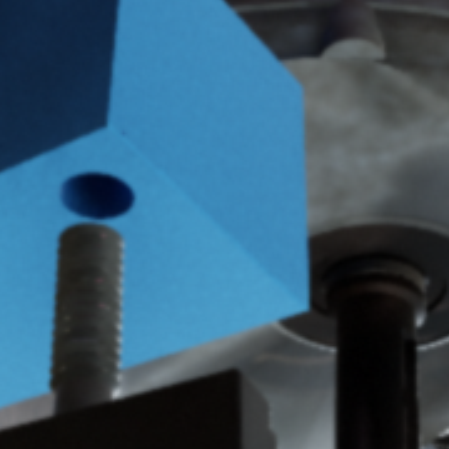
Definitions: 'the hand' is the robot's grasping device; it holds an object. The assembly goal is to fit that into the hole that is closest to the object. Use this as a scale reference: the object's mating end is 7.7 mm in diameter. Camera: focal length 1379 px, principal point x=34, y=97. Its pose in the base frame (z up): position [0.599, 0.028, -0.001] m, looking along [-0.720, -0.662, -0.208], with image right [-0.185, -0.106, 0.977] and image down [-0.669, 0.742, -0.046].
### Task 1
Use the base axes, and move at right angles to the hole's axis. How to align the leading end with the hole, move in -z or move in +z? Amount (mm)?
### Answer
-z, 1.7 mm
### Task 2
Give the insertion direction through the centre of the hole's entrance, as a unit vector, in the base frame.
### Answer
[0.00, -1.00, 0.00]
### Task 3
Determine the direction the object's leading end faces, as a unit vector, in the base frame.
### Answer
[-0.01, -1.00, -0.05]
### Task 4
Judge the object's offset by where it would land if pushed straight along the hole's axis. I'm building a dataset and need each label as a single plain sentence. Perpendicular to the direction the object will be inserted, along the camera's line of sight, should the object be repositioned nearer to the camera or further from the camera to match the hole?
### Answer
It should be repositioned further from the camera.
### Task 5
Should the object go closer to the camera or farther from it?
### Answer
Farther
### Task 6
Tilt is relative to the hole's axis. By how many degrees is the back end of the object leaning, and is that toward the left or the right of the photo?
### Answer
2°, toward the right.
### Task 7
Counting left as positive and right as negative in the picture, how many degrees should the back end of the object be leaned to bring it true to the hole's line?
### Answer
2°
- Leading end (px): x=90, y=242
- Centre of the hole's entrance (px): x=96, y=196
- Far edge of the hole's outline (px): x=94, y=219
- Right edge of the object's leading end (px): x=124, y=244
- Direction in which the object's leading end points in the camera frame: [0.06, -0.74, 0.67]
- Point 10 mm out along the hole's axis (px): x=90, y=260
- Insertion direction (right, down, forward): [0.11, -0.74, 0.66]
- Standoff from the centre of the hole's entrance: 13.6 mm
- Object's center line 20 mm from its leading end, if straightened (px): x=76, y=393
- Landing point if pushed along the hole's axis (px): x=99, y=153
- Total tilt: 3°
